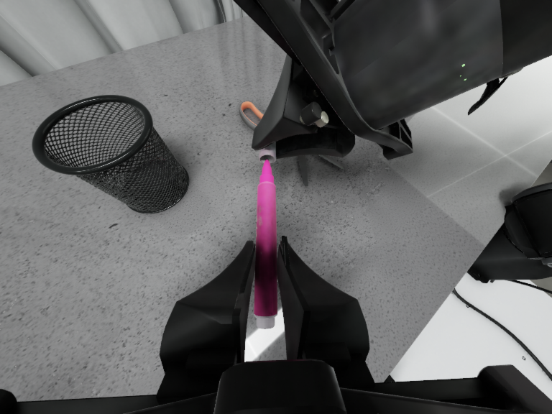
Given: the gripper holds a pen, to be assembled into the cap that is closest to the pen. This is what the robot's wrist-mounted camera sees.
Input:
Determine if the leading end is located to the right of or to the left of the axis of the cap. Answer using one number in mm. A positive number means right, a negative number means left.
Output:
-0.2
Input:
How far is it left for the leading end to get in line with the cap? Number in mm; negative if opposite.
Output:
-0.2
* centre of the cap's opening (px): [267, 159]
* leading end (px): [266, 159]
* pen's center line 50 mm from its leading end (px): [266, 215]
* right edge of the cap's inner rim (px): [274, 159]
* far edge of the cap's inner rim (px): [267, 163]
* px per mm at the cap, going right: 1.2
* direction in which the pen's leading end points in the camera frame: [-0.01, -0.94, 0.35]
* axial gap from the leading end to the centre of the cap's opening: 0.6 mm
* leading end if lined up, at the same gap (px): [267, 160]
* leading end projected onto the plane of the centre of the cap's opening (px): [266, 159]
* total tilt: 1 degree
